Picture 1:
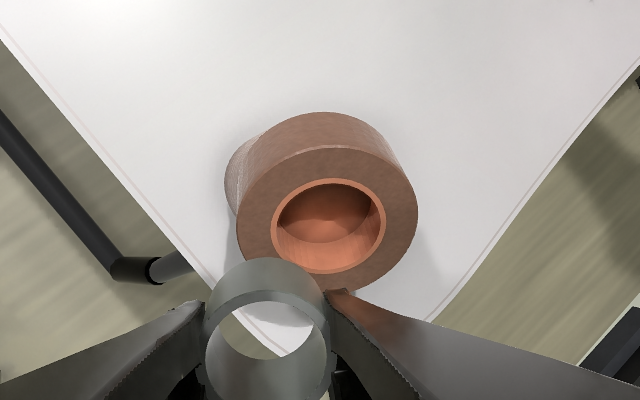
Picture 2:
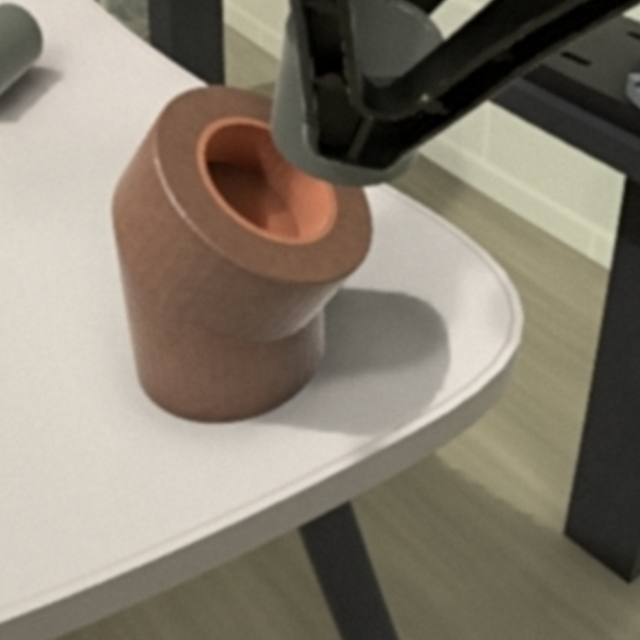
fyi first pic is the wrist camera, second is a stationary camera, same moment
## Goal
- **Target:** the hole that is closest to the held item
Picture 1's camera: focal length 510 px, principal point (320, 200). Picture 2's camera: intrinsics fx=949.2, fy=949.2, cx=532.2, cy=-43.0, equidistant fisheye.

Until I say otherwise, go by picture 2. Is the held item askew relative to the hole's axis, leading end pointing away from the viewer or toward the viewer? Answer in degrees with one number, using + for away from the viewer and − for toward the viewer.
+10

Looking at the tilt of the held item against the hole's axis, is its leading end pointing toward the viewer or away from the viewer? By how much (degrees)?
away, 10°

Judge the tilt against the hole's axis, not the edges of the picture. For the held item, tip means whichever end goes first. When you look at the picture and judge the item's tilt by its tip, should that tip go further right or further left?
The tip should go further left.

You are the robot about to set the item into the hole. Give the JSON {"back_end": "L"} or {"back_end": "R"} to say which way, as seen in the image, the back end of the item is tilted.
{"back_end": "L"}

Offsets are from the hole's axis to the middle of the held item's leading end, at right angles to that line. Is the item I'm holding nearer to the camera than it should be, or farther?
It's nearer than it should be.

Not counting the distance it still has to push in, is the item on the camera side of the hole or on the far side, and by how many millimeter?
On the camera side, 17.3 mm.
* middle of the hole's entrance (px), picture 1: (328, 228)
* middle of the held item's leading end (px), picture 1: (266, 313)
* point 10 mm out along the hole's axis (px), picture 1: (334, 250)
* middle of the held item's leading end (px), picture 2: (345, 134)
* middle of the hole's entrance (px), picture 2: (268, 178)
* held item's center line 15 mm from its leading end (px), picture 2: (359, 66)
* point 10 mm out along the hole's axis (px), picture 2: (292, 147)
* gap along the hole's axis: 32.3 mm
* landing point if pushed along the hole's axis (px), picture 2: (257, 241)
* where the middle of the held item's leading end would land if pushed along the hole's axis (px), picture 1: (263, 229)
